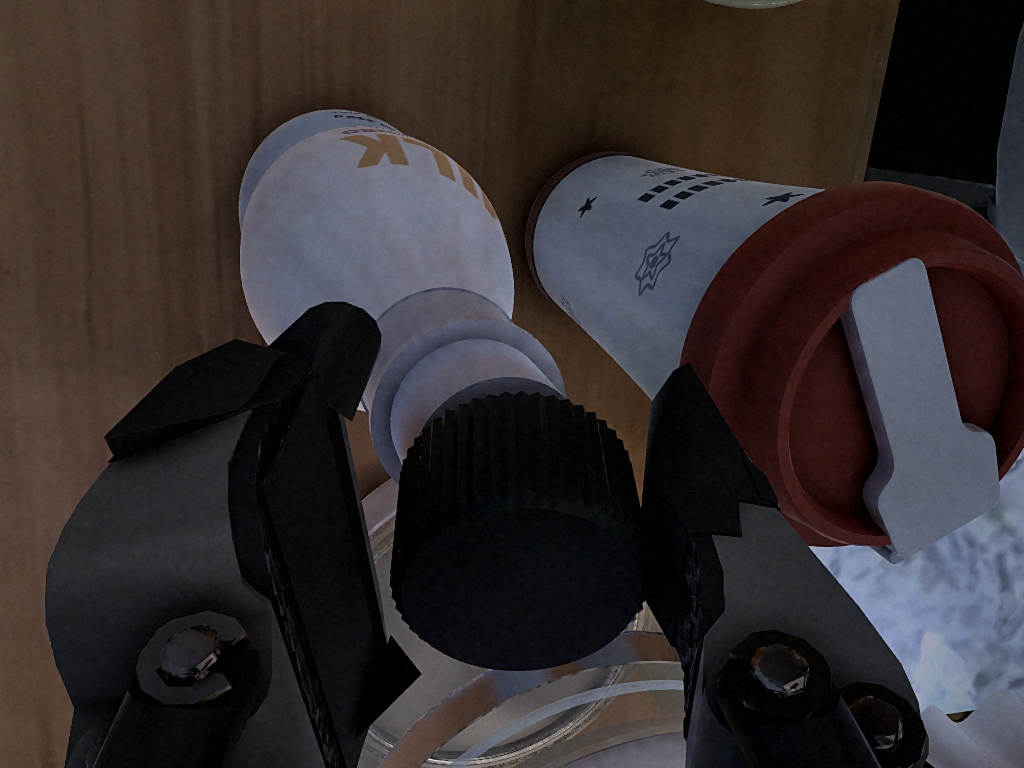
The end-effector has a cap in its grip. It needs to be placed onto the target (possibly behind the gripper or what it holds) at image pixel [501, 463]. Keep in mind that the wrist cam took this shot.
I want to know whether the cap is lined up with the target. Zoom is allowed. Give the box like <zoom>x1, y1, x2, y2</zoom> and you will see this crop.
<zoom>320, 260, 710, 650</zoom>
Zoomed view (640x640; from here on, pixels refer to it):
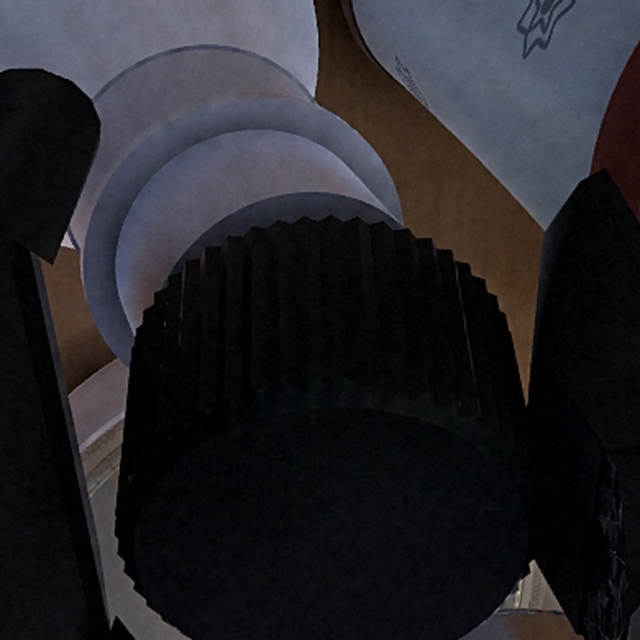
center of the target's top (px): (297, 333)
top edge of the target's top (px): (296, 191)
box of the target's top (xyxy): [148, 192, 439, 465]
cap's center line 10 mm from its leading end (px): (326, 455)
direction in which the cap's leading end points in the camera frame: [-0.03, -0.59, 0.81]
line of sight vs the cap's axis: 42 degrees
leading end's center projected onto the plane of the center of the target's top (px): (299, 332)
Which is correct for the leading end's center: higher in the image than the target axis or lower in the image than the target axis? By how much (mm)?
0.1 mm higher
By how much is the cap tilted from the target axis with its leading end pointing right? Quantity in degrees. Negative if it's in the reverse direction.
14
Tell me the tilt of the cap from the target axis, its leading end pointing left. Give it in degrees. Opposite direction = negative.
-14
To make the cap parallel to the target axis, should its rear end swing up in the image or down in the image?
up
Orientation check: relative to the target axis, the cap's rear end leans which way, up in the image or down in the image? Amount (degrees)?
15 degrees down
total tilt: 21 degrees
